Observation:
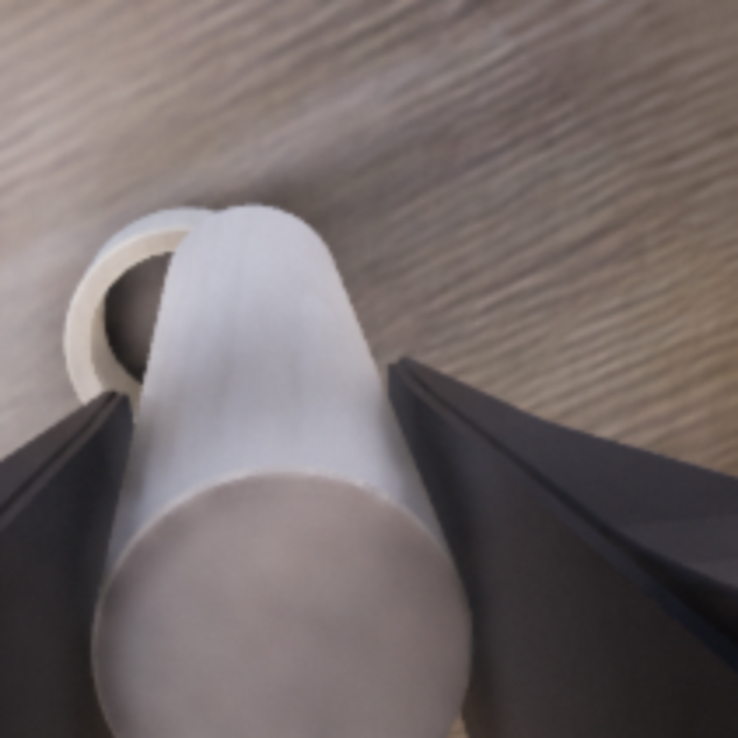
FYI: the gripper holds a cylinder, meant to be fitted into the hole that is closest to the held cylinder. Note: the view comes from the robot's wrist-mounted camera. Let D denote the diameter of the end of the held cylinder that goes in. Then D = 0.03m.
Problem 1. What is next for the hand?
Shift the cylinder 11.2 mm to the left and 12.1 mm further from the camera. Then push it straight in.
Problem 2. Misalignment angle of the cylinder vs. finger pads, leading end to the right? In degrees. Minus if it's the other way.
0
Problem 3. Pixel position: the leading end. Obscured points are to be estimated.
(252, 290)
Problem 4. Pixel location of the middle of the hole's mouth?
(181, 343)
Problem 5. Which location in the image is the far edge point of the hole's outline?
(170, 434)
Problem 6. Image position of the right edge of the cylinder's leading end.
(337, 300)
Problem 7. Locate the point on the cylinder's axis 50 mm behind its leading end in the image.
(262, 420)
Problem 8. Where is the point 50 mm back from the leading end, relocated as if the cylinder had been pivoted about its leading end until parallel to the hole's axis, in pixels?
(251, 418)
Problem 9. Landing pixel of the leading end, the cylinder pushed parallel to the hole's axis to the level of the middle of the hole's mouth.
(252, 283)
